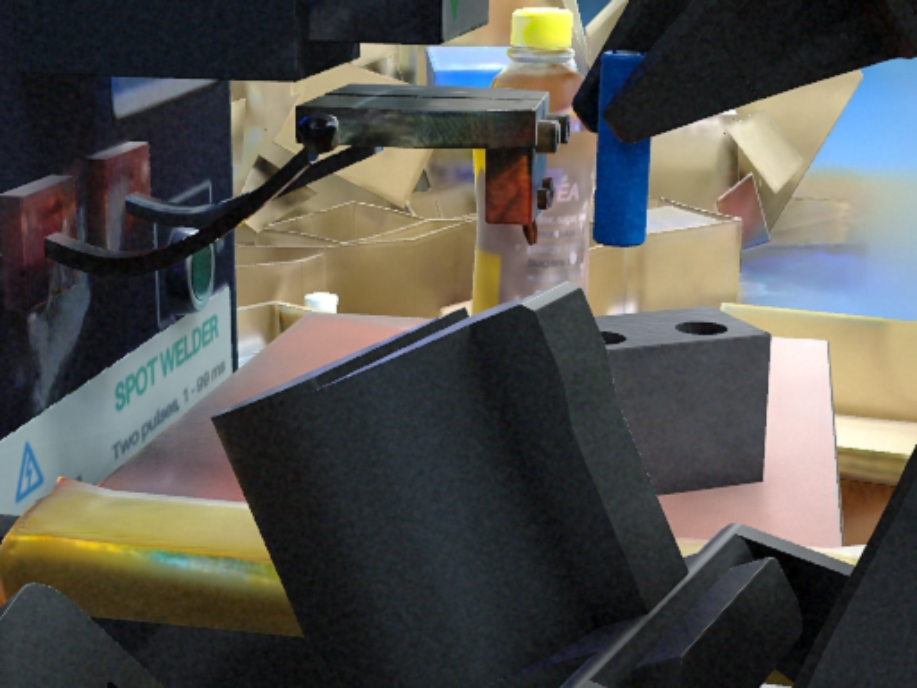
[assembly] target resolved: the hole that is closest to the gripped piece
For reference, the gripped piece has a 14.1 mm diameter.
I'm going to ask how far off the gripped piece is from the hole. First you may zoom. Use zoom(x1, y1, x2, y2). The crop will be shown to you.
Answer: zoom(460, 90, 770, 400)
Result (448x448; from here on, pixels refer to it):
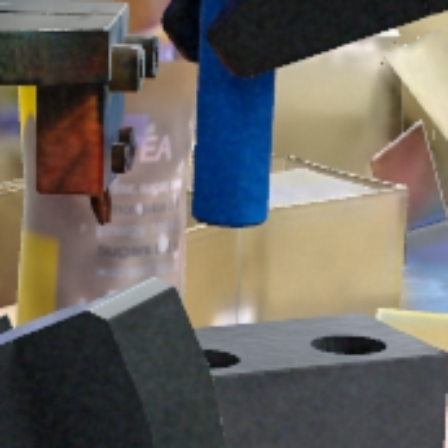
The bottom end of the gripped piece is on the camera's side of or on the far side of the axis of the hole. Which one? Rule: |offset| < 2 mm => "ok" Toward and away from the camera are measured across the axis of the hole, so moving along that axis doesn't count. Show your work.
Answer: Bottom at (229, 220), hole at (200, 359)
Gap along the axis ≈ 28.6 mm
Pushed straight in, it lands at (224, 369)
Its miss has a component of 10.0 px towards the camera
Scale that way ≈ 1.37 px/mm
Offset = 10.0 / 1.37 = 7.3 mm
Answer: Camera's side
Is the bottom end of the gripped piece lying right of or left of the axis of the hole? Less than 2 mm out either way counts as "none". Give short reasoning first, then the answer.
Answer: Bottom at (229, 220), hole at (200, 359)
Gap along the axis ≈ 28.6 mm
Pushed straight in, it lands at (224, 369)
Its miss has a component of 24.1 px right
Scale that way ≈ 5.3 px/mm
Offset = 24.1 / 5.3 = 4.5 mm
Answer: Right
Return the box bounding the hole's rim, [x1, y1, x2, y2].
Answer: [161, 349, 240, 369]
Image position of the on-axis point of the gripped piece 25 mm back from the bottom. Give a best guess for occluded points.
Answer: (236, 86)
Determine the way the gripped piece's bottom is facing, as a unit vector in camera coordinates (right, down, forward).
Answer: [-0.03, 0.96, 0.26]
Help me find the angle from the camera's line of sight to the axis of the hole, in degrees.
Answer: 75°
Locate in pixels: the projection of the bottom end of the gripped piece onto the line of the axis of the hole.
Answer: (204, 212)
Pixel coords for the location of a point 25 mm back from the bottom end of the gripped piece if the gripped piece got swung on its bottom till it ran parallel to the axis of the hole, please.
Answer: (233, 86)
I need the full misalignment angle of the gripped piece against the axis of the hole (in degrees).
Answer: 1°
